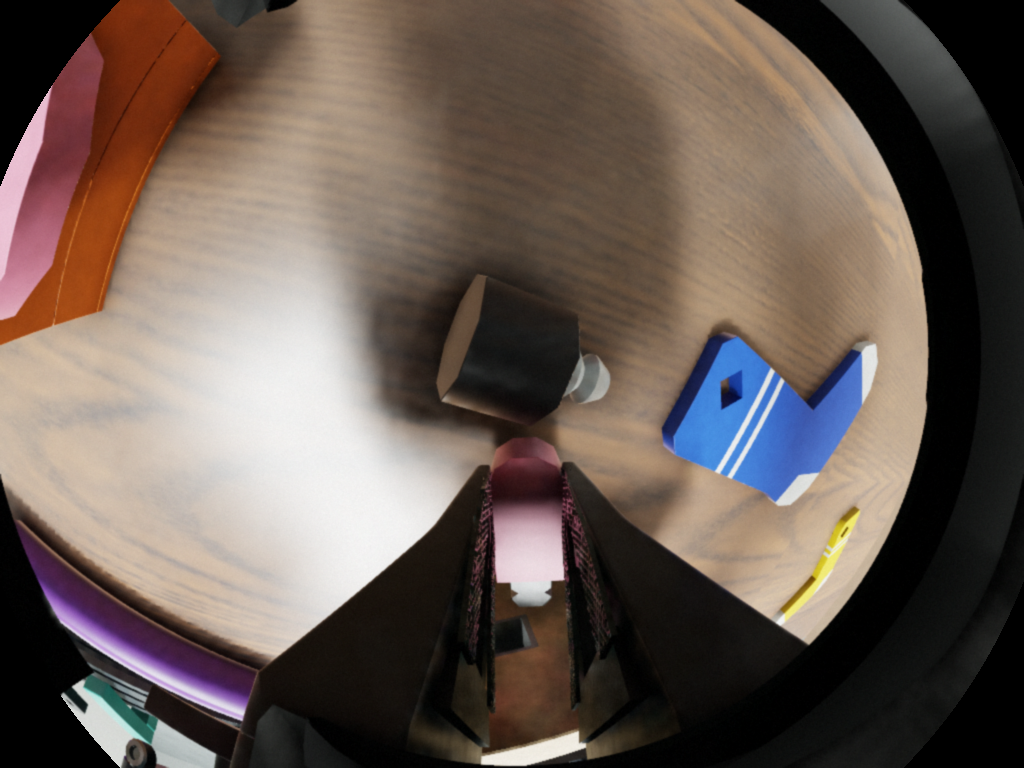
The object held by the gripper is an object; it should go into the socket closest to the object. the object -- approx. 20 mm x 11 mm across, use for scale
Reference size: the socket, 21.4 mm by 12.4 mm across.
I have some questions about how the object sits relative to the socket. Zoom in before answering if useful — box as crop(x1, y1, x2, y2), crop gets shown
crop(370, 410, 670, 710)
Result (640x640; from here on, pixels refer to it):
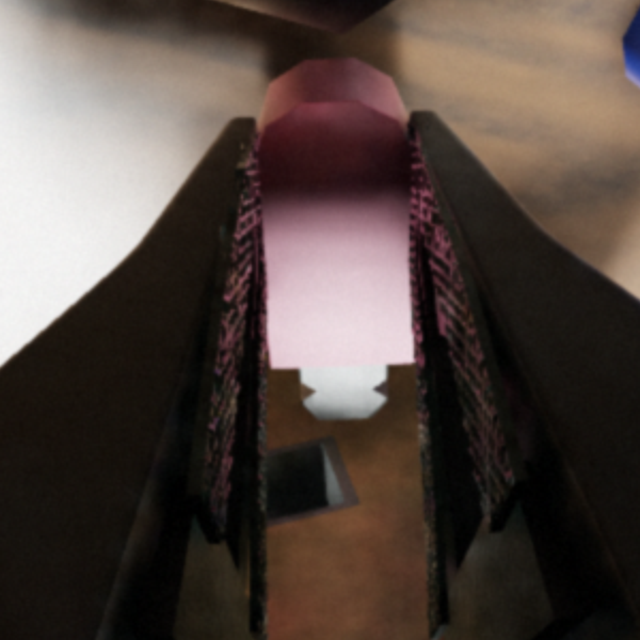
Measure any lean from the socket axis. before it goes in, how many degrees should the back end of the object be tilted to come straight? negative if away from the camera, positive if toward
+2.1°
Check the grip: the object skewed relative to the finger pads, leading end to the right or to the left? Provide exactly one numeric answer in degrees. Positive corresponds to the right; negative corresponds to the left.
+1.3
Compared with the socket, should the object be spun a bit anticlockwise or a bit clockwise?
anticlockwise
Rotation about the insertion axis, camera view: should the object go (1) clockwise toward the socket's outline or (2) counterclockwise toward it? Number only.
2
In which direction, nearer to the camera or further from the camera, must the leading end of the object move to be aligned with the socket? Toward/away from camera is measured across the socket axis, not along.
Nearer
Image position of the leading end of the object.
(345, 408)
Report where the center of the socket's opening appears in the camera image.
(267, 487)
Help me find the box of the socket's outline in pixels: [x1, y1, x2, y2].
[194, 443, 345, 532]
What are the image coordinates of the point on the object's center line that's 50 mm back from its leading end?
(333, 144)
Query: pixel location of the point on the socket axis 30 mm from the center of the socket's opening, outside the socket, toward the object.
(249, 373)
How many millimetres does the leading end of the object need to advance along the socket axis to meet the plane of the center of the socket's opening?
10.1 mm
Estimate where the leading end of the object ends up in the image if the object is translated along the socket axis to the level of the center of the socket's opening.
(346, 443)
